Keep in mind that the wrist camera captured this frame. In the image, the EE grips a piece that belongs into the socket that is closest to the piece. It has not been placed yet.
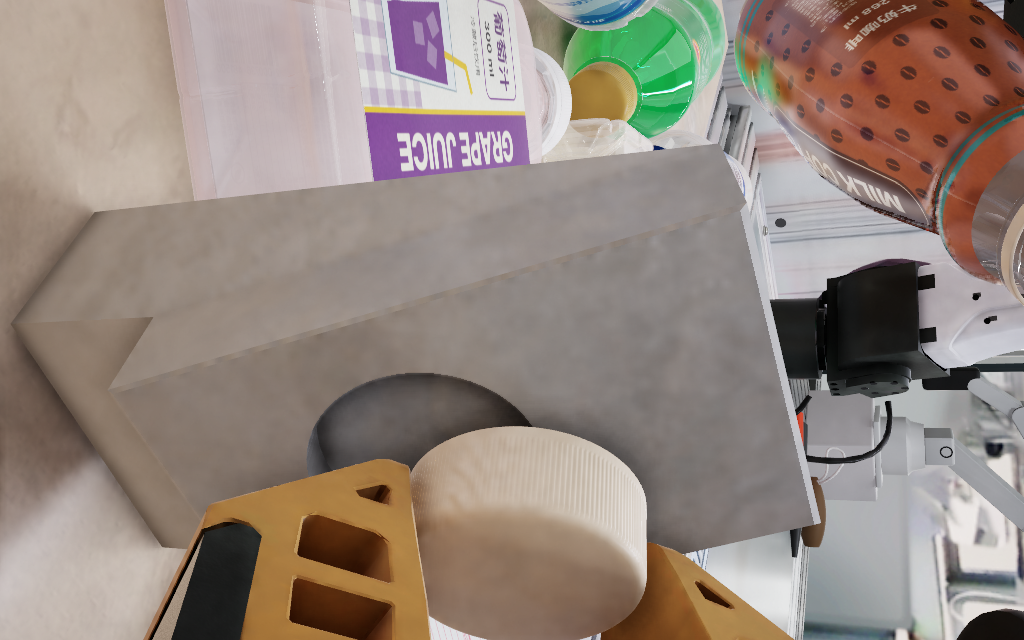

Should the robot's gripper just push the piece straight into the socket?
No. Swing the piece's tail end 3° to the right and 11° nearer to the camera, pivoting on its leading end. Move the piece 15 mm to the left and 2 mm nearer to the camera. Then slide it straight in.
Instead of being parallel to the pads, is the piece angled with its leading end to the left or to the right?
Right
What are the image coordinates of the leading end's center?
[525, 504]
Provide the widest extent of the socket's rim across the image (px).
240 px
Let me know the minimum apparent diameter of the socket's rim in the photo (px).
181 px
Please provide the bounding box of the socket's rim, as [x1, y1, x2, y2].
[306, 373, 545, 554]
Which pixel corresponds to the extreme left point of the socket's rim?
[306, 462]
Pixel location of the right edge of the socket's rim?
[545, 477]
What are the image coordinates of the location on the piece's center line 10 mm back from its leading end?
[520, 562]
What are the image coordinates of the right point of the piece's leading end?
[644, 517]
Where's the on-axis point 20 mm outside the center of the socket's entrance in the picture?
[413, 569]
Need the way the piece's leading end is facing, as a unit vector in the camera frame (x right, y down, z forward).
[0.08, -0.68, 0.73]
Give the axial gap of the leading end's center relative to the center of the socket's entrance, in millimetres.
5 mm
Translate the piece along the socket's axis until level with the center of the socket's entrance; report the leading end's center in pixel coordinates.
[525, 484]
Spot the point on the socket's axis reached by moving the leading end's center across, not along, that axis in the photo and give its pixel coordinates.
[423, 490]
